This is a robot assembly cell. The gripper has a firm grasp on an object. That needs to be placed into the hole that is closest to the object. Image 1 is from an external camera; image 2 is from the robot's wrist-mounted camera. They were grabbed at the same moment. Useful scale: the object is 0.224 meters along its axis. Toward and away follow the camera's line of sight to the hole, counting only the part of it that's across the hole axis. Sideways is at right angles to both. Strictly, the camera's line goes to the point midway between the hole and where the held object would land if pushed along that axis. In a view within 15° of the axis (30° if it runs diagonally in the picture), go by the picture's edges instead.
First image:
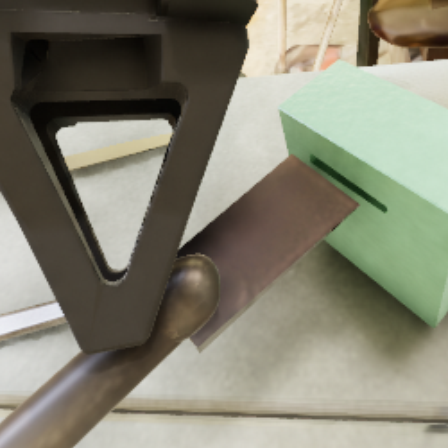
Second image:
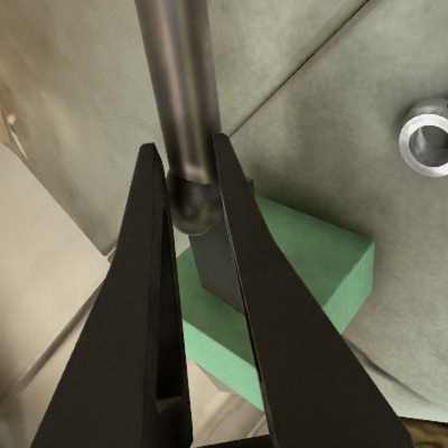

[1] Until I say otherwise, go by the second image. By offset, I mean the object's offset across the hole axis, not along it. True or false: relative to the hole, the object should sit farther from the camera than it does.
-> True
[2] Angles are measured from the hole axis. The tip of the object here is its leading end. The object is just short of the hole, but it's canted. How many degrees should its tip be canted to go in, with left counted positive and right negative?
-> -3°
